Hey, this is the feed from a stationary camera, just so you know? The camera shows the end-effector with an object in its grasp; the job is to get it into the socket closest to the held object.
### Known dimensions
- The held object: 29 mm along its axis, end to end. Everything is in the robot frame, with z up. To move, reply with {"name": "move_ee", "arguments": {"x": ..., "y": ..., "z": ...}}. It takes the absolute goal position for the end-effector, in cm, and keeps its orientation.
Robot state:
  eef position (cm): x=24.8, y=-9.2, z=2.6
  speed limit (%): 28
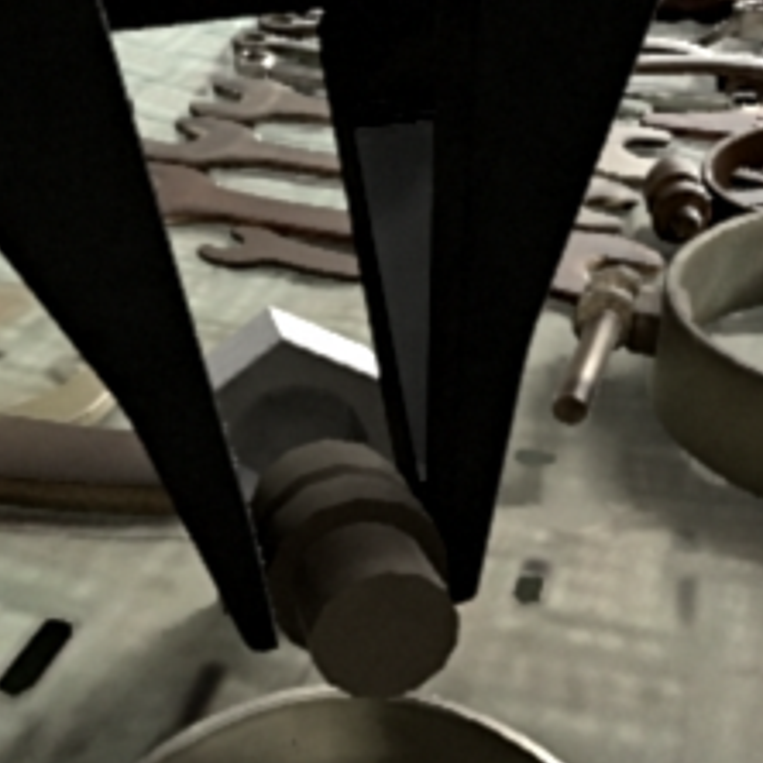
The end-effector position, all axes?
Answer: x=24.8, y=-9.2, z=2.6
